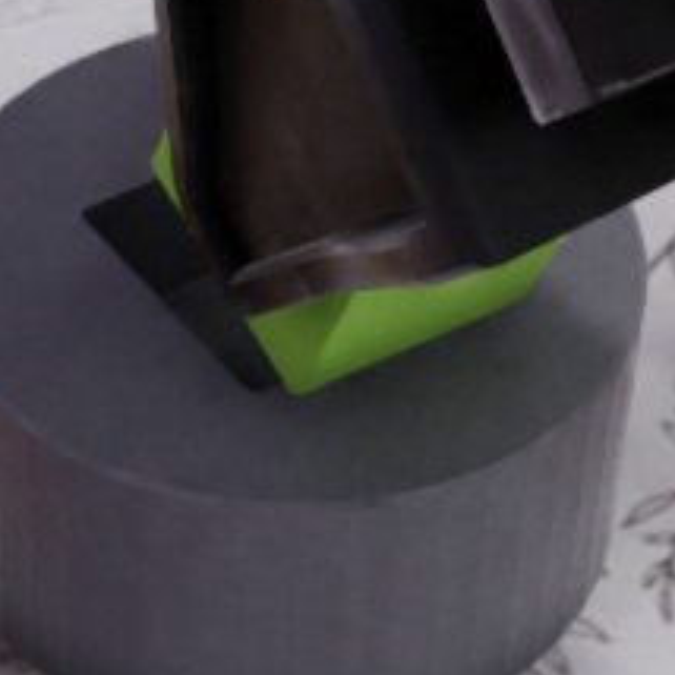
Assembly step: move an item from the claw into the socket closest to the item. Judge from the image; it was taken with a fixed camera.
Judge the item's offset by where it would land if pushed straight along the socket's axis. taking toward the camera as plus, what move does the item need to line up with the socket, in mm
-4.6 mm

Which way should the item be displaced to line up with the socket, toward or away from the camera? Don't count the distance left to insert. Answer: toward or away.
away

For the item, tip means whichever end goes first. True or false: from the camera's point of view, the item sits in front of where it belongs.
True

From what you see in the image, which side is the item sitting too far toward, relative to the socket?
The right

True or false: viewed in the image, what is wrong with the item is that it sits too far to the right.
True

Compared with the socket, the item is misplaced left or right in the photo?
Right

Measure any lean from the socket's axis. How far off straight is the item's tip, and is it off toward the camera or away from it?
16°, away from the camera

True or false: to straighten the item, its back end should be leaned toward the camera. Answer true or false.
false

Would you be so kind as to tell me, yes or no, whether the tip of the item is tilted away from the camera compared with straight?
Yes

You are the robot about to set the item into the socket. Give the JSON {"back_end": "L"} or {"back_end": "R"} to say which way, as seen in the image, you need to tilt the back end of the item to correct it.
{"back_end": "L"}

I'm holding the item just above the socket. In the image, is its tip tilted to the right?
No
